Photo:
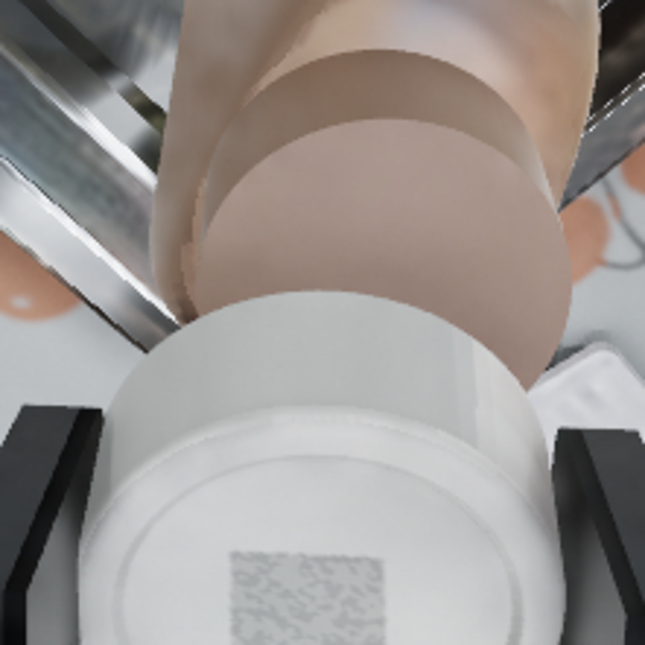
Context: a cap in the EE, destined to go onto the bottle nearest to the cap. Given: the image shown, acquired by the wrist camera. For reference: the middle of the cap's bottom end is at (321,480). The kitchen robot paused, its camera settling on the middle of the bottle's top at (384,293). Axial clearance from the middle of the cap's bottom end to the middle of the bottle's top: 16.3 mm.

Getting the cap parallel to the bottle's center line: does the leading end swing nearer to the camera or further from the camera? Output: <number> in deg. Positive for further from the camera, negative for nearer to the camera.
3.5
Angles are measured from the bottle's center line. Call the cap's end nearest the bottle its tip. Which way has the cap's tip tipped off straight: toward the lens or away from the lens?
Toward the lens, by 3.5°.
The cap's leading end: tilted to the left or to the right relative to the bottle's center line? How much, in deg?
right, 2.3°
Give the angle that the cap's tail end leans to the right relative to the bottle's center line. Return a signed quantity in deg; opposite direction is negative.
-2.3
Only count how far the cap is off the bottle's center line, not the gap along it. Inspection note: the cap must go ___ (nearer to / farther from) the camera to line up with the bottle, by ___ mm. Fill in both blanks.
Nearer to, 9.8 mm
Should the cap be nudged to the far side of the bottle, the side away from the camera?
No
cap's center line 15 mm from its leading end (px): (318,595)
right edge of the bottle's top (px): (575,280)
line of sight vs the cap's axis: 38.6°
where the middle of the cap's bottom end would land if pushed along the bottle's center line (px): (318,384)
